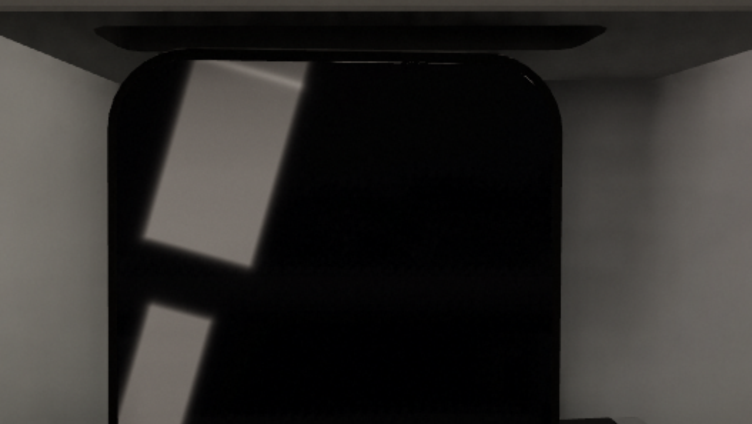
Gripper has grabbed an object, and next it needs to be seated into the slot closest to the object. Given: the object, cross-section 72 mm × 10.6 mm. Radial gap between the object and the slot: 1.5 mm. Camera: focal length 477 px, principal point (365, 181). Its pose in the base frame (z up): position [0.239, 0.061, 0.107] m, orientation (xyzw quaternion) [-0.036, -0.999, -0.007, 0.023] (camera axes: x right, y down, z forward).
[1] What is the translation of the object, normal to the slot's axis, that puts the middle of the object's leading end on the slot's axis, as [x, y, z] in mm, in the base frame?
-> [-2.5, 0.1, 4.6]
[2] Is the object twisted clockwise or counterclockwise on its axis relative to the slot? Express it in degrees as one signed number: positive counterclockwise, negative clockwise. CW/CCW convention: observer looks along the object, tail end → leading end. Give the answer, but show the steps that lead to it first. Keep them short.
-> Across its leading end, its midline runs from (161, 50) to (513, 56)
Matched to the slot, that would run from (160, 50) to (513, 56)
So it's rolled about 0°
Answer: 0
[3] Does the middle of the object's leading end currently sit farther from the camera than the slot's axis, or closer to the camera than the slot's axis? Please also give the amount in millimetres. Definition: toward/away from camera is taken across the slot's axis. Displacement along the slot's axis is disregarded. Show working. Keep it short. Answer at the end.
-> Leading end at (340, 53), slot at (355, 39)
Gap along the axis ≈ 1.0 mm
Pushed straight in, it lands at (339, 47)
Its miss has a component of 8.0 px farther from the camera
Scale that way ≈ 1.74 px/mm
Offset = 8.0 / 1.74 = 4.6 mm
Answer: 4.6 mm farther
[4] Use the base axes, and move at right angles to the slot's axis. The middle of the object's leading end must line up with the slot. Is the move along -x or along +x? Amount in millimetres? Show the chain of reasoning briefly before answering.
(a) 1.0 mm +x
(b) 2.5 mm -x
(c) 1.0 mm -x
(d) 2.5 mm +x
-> Move right ≈ 2.5 mm, along [-1.00, 0.05, 0.01]
Move farther from the camera ≈ -4.6 mm, along [-0.01, 0.00, -1.00]
x: 2.5 × -1.0 + -4.6 × -0.01 = -2.5 mm
Answer: b
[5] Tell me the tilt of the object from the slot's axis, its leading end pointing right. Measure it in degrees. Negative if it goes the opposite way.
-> +1
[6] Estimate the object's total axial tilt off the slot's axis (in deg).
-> 1
